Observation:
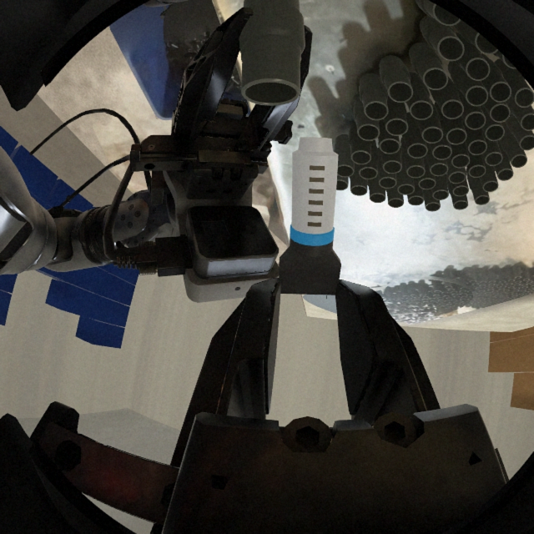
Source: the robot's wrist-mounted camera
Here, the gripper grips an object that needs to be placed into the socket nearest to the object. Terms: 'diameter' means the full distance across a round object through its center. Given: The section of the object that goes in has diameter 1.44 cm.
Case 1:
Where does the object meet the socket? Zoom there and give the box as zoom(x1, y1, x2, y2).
zoom(200, 20, 490, 310)
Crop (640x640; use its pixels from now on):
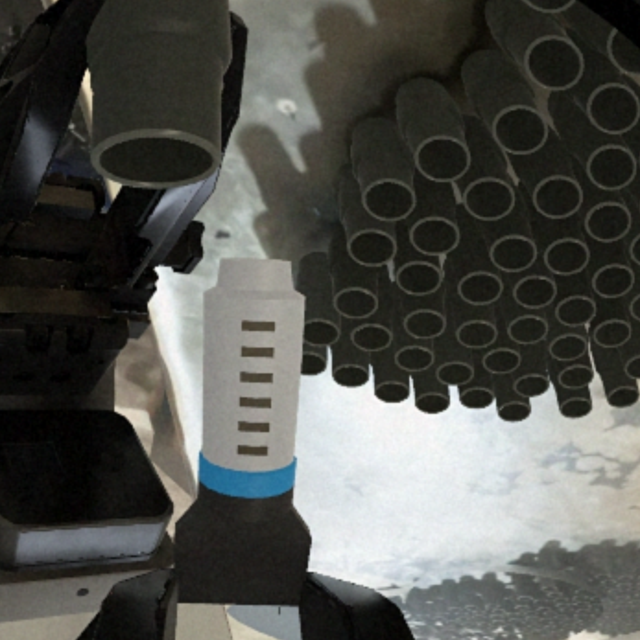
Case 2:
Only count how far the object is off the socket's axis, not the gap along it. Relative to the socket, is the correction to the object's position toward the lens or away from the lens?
Away from the lens
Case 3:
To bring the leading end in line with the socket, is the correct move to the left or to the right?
Left
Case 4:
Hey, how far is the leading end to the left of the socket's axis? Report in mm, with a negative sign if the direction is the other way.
-15
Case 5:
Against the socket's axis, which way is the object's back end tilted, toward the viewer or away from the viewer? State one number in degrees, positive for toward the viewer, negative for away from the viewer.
-20
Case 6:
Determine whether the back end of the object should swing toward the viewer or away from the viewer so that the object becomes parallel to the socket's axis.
Toward
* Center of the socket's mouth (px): (155, 164)
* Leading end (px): (255, 259)
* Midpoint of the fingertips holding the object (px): (238, 581)
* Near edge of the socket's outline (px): (150, 138)
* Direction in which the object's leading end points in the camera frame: [-0.02, -0.86, -0.51]
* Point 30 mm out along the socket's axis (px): (155, 338)
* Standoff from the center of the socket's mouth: 19 mm
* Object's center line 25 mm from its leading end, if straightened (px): (256, 432)
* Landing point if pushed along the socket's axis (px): (251, 142)
